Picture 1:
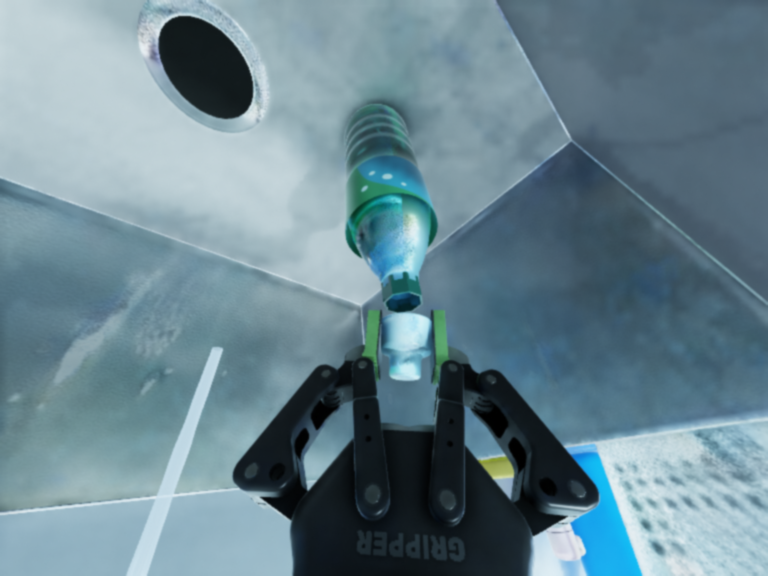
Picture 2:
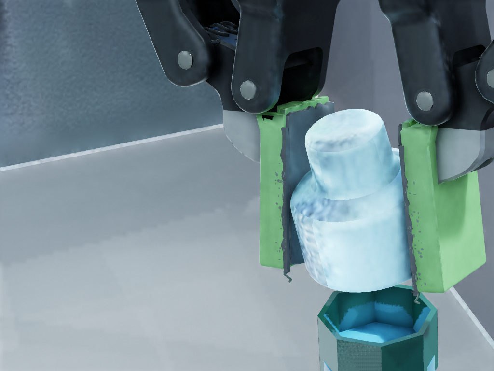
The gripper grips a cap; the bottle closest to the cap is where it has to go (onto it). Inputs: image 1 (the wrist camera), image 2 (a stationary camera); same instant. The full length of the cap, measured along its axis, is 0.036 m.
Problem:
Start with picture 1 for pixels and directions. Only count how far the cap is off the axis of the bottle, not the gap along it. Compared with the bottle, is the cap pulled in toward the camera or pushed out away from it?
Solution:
Pulled in
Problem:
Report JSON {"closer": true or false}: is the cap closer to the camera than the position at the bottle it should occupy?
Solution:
{"closer": true}
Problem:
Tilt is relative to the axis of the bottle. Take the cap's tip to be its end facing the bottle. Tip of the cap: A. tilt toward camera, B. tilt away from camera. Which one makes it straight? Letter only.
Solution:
B
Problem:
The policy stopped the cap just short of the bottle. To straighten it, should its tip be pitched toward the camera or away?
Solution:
Its tip should be pitched away from the camera.
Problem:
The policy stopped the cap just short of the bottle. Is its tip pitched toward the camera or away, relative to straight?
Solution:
Its tip is pitched toward the camera.
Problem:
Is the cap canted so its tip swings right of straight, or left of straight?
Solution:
Right
